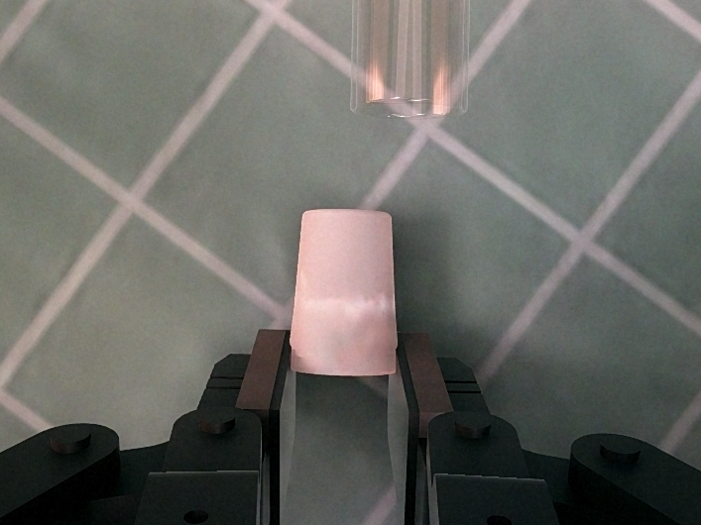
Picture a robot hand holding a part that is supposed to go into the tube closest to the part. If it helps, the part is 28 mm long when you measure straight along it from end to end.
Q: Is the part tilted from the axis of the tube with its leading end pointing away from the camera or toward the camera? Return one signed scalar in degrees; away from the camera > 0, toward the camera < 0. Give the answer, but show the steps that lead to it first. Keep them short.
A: If it were straight, the part would be seen about 89° from end-on
It's seen about 85° from end-on
Its tail end leans 89 - 85 = 4° toward the camera, so its leading end points away from the camera
So: 4
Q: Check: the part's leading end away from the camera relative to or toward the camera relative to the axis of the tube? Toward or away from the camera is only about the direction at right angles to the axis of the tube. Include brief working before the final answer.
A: Leading end at (347, 212), tube at (408, 111)
Gap along the axis ≈ 17.3 mm
Pushed straight in, it lands at (349, 115)
Its miss has a component of 5.3 px away from the camera
Scale that way ≈ 0.8 px/mm
Offset = 5.3 / 0.8 = 6.6 mm
So: away
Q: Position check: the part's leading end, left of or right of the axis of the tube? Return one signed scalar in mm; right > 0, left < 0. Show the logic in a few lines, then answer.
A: Leading end at (347, 212), tube at (408, 111)
Gap along the axis ≈ 17.3 mm
Pushed straight in, it lands at (349, 115)
Its miss has a component of 59.3 px left
Scale that way ≈ 5.75 px/mm
Offset = 59.3 / 5.75 = 10.3 mm
So: -10.3
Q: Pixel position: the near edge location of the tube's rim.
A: (410, 103)
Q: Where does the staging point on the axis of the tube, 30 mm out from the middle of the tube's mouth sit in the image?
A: (404, 287)
